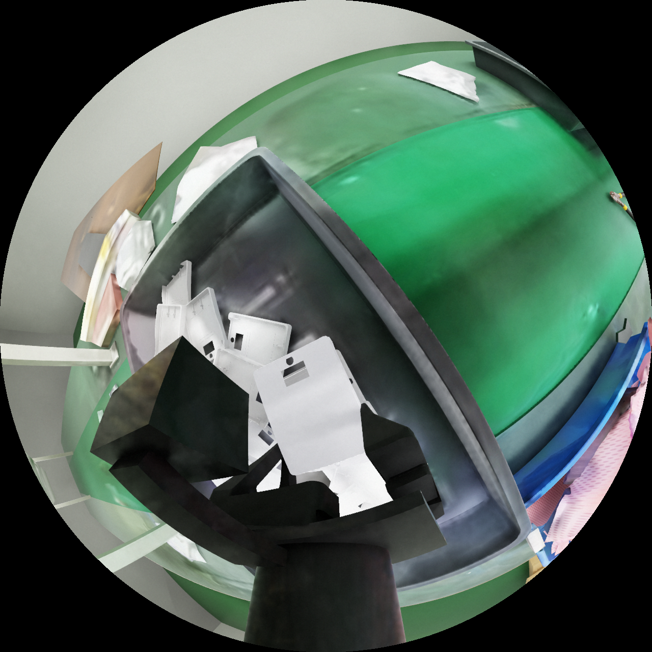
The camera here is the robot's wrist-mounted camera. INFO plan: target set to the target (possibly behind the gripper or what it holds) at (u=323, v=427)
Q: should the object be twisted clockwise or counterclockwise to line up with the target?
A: clockwise
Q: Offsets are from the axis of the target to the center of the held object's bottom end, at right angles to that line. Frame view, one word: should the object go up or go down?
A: down
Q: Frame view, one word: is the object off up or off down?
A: up
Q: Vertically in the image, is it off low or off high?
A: High
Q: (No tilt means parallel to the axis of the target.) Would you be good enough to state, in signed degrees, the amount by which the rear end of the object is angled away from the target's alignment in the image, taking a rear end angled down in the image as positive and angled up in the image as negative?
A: -12°
